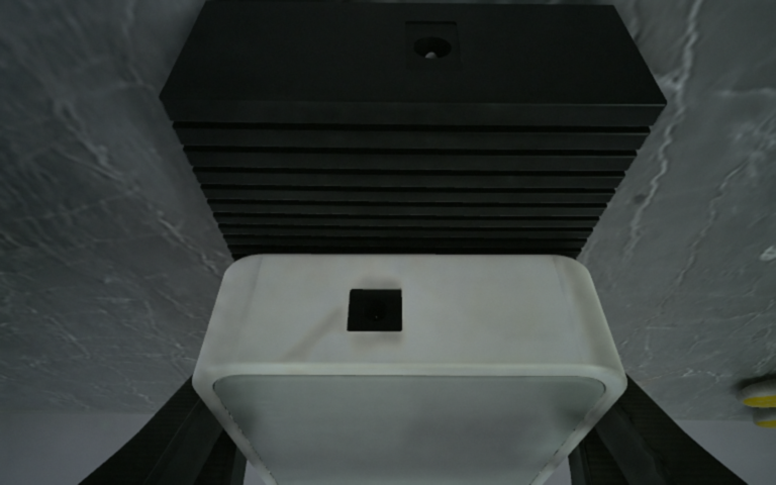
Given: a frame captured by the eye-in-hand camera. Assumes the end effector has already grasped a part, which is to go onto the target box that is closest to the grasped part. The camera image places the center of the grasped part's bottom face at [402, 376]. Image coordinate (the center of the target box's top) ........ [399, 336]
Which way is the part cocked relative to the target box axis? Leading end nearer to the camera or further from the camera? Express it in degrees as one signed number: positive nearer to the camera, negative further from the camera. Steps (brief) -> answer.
If it were straight, the part would be seen about 69° from end-on
It's seen about 65° from end-on
Its rear end leans 69 - 65 = 4° nearer to the camera, so its leading end points further from the camera
Answer: -4
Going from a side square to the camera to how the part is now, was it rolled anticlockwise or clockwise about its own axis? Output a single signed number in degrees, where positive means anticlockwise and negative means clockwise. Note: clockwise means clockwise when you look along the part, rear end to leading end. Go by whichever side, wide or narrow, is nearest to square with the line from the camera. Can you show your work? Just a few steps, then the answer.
Across its leading end, its midline runs from [270, 375] to [535, 376]
Square to the camera, that would run from [270, 376] to [536, 375]
So it's rolled about 1° clockwise
Answer: -1
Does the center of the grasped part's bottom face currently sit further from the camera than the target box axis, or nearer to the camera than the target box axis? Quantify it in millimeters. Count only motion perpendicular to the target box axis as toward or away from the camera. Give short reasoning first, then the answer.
Leading end at [402, 376], target box at [399, 336]
Gap along the axis ≈ 6.2 mm
Pushed straight on, it lands at [402, 353]
Its miss has a component of 16.8 px further from the camera
Scale that way ≈ 1.62 px/mm
Offset = 16.8 / 1.62 = 10.4 mm
Answer: further, 10.4 mm
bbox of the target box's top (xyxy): [152, 97, 673, 420]
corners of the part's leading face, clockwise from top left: [214, 249], [601, 249], [501, 443], [299, 441]
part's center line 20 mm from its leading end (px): [403, 457]
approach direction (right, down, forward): [0.01, -0.80, 0.60]
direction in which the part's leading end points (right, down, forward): [0.01, -0.75, 0.66]
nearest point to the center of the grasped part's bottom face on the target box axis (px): [399, 360]
